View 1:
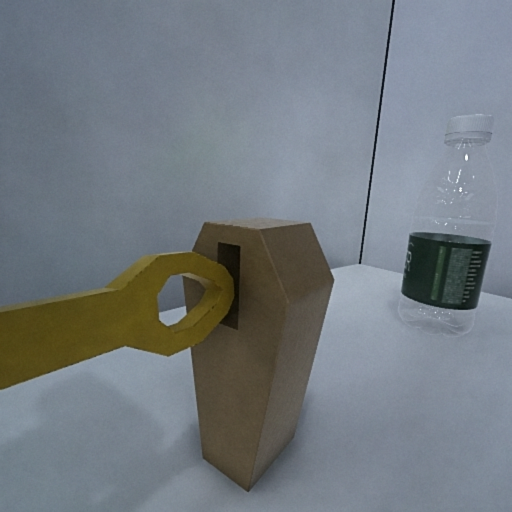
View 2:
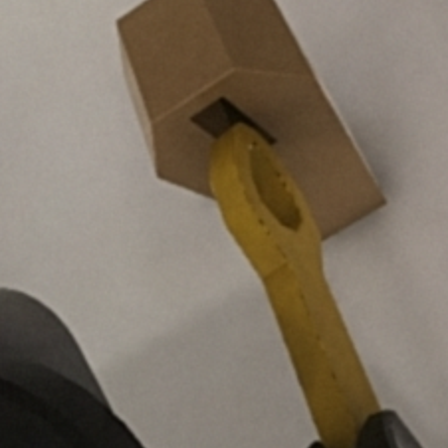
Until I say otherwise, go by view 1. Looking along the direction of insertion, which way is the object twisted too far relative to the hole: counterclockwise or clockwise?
counterclockwise

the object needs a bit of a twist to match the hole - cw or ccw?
cw

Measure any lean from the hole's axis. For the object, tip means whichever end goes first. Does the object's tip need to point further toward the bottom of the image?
No
